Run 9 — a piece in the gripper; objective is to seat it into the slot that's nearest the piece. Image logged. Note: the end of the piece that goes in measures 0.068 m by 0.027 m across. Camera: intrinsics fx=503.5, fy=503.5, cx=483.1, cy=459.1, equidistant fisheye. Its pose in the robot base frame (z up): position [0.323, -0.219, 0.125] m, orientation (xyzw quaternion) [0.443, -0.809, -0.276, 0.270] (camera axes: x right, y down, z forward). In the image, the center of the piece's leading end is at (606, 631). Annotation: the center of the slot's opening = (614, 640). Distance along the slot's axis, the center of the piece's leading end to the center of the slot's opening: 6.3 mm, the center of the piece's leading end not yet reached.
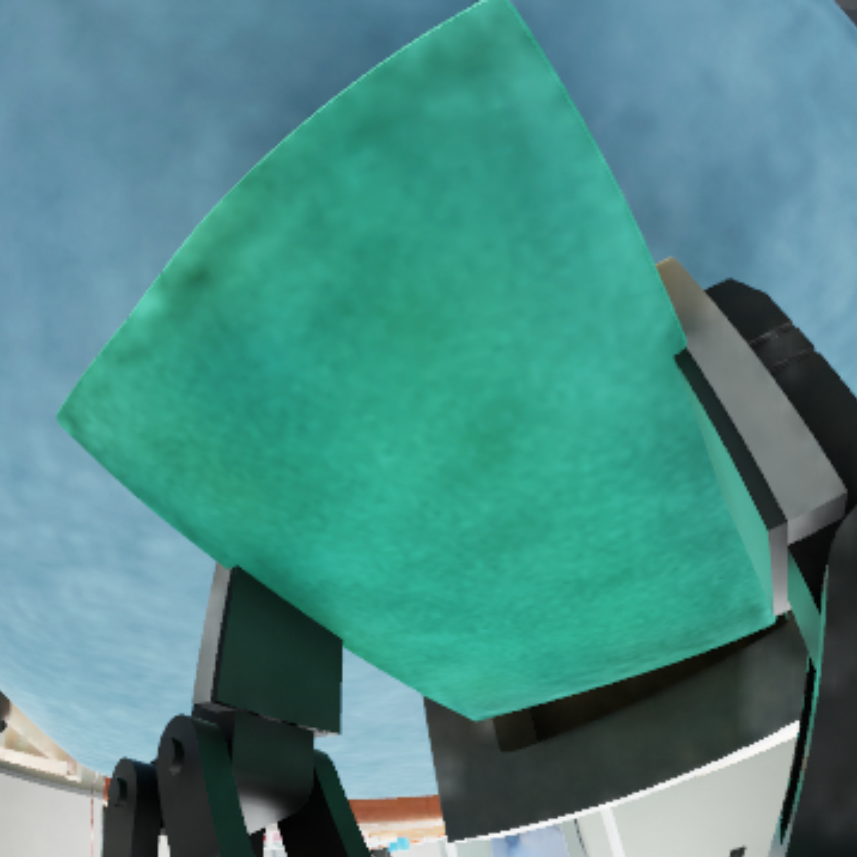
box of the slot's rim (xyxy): [476, 504, 791, 756]
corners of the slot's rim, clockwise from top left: (476, 644), (724, 504), (791, 621), (500, 756)
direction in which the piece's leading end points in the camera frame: [0.53, 0.63, 0.56]
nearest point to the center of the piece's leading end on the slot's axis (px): (602, 634)
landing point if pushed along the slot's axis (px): (618, 637)
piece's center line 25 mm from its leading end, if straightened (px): (548, 599)
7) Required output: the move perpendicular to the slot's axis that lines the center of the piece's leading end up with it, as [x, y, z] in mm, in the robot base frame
[-0.2, 1.1, 0.2]
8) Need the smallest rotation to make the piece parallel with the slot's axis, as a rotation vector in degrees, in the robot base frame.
[1, -8, 6]
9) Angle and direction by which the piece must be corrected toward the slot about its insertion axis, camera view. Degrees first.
6° counterclockwise
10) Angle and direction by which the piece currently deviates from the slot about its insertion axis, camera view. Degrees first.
6° clockwise
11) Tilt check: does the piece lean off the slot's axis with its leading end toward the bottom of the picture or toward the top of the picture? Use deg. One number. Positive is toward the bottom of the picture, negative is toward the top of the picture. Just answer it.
10
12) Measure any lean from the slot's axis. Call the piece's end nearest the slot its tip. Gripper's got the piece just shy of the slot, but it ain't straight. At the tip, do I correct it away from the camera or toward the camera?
Away
